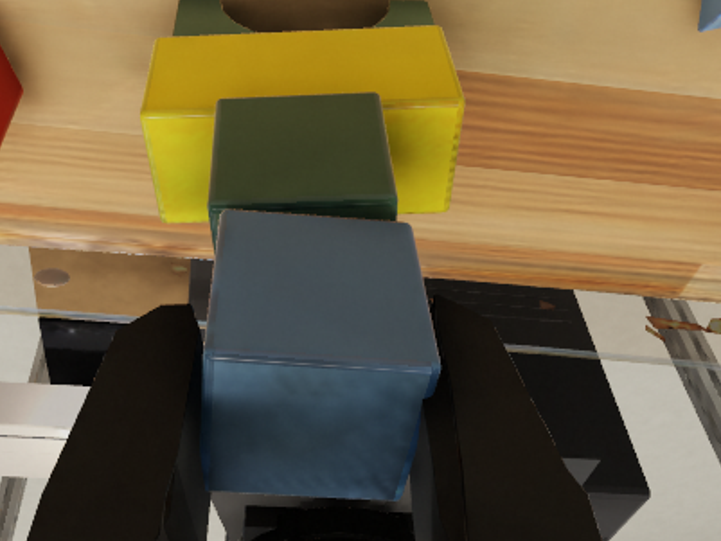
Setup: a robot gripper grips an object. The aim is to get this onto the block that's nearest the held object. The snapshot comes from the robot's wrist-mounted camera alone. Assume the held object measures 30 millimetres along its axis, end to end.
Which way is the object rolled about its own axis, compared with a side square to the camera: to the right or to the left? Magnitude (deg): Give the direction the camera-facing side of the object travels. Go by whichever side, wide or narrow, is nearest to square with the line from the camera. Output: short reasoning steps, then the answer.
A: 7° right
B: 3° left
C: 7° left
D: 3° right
Across its leading end, its midline runs from [216, 277] to [396, 290]
Square to the camera, that would run from [217, 285] to [397, 282]
So it's rolled about 7° to the right
So: A

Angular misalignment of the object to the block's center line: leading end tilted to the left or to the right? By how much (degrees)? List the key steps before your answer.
Leading end at [307, 284]
30 mm back along its center line: [310, 437]
If it were straight, that would be at [315, 450]
The difference has a component of 4.2 px to the left
At about 7.6 px/mm, that's 4.2 / 7.6 = 0.6 mm
Its rear end leans asin(0.6 / 30) = 1° that way, so its leading end points to the right
So: 1° right

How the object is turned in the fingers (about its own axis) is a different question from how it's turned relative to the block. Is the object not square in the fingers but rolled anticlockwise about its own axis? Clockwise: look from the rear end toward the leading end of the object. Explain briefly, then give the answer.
Across its leading end, its midline runs from [216, 277] to [396, 290]
Square in the fingers, that would run from [217, 286] to [398, 281]
So it's rolled about 8° clockwise
So: no

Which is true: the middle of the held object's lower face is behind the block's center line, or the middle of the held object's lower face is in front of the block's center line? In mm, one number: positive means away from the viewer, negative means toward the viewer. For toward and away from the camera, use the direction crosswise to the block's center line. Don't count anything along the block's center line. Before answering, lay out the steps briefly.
Leading end at [307, 284], block at [305, 270]
Gap along the axis ≈ 2.6 mm
Pushed straight on, it lands at [306, 272]
Its miss has a component of 1.8 px away from the viewer
Scale that way ≈ 4.22 px/mm
Offset = 1.8 / 4.22 = 0.4 mm
So: 0.4

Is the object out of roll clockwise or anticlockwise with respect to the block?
clockwise

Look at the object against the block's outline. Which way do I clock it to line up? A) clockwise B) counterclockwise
B

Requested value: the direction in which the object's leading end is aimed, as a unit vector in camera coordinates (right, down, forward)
[0.01, -0.62, 0.78]

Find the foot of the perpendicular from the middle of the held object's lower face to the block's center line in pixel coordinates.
[305, 282]

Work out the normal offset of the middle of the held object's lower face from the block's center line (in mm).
0.5
